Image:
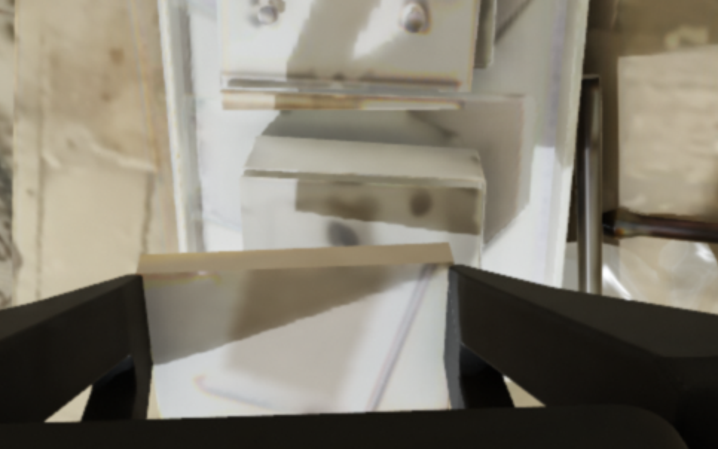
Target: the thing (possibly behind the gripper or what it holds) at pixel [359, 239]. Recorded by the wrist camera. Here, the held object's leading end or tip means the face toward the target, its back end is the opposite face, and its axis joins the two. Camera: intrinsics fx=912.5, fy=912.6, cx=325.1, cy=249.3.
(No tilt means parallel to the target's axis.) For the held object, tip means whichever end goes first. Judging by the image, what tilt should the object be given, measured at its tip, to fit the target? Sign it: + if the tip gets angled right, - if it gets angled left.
14°
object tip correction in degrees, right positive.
14
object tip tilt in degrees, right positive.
-14
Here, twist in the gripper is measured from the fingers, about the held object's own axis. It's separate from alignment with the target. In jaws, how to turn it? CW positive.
+2°
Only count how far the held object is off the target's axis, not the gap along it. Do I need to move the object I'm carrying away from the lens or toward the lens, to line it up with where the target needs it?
I need to move it toward the lens.
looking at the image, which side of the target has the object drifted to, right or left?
left
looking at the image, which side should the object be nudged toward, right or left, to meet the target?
right
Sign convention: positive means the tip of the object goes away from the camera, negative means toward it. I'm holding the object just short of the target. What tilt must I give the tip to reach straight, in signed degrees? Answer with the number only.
3
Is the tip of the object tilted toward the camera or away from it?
toward
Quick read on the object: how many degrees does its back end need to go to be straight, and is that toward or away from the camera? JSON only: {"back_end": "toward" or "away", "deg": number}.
{"back_end": "toward", "deg": 3}
